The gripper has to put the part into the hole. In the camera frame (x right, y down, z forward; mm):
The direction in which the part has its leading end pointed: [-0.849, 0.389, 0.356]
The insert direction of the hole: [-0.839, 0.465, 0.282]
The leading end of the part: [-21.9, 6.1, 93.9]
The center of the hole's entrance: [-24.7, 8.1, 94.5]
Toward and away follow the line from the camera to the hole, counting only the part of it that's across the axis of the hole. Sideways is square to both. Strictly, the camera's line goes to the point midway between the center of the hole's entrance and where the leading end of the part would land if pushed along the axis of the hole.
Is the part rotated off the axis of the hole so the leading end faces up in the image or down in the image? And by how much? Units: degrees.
Up, 4 degrees
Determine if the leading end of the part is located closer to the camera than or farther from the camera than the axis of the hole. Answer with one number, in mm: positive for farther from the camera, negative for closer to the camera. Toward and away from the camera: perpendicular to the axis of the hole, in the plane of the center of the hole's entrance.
0
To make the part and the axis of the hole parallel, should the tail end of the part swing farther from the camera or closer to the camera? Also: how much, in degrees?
Farther, 5 degrees
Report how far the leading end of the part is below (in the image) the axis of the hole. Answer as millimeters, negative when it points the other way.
0
